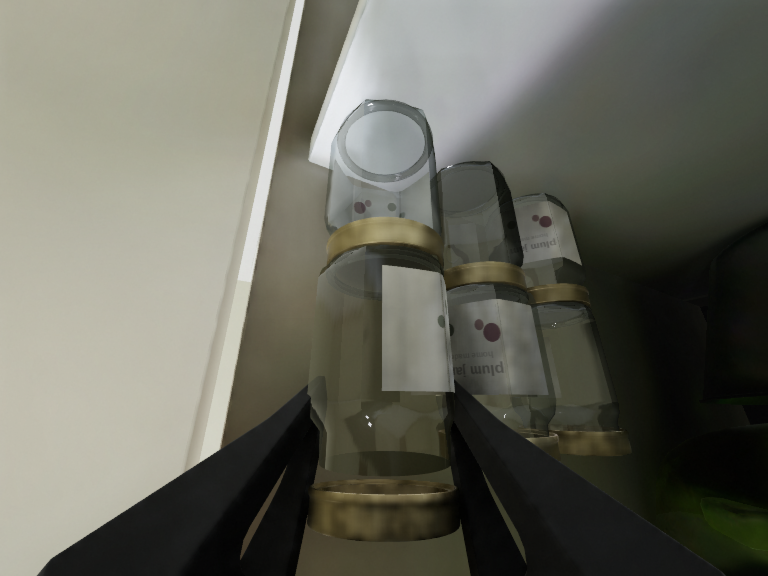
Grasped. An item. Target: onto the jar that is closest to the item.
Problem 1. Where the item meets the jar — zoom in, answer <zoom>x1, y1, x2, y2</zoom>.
<zoom>230, 306, 500, 576</zoom>
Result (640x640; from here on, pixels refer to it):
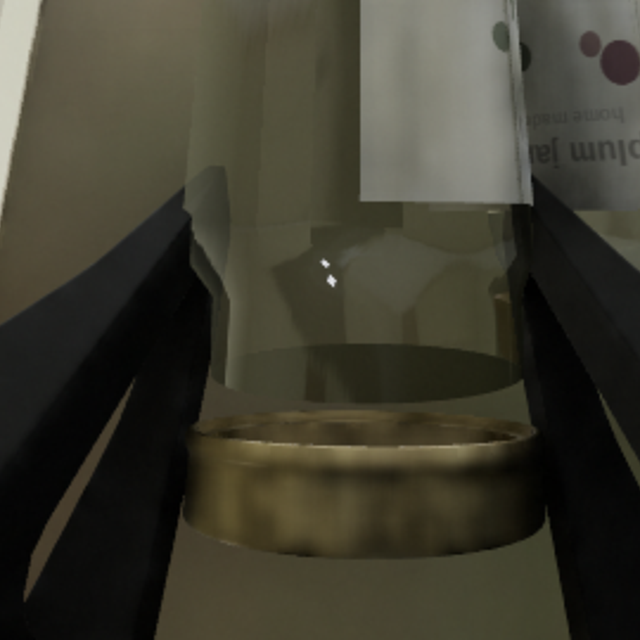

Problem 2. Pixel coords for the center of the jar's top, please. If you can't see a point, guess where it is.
(367,368)

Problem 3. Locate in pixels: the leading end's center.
(364,424)

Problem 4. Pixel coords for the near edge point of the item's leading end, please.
(364,447)

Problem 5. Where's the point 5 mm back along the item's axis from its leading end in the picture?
(364,470)

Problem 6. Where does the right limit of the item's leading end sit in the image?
(539,426)

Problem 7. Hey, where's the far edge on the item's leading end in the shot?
(364,410)

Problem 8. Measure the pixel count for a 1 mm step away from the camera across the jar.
1.4

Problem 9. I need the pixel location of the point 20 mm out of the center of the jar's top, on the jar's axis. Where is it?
(366,556)

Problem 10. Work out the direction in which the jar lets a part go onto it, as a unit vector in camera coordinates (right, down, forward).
[0.00, -0.93, 0.37]

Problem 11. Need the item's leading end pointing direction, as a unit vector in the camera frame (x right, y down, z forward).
[0.01, -0.87, 0.50]

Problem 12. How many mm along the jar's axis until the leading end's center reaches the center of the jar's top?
8 mm

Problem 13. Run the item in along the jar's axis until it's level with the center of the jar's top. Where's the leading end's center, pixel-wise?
(365,359)

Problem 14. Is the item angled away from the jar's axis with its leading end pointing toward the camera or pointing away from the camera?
Away

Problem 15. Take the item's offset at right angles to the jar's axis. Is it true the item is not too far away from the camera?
No

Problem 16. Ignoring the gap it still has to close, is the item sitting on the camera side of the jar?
No

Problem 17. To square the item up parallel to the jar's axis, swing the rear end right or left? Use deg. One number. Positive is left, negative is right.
-0.3
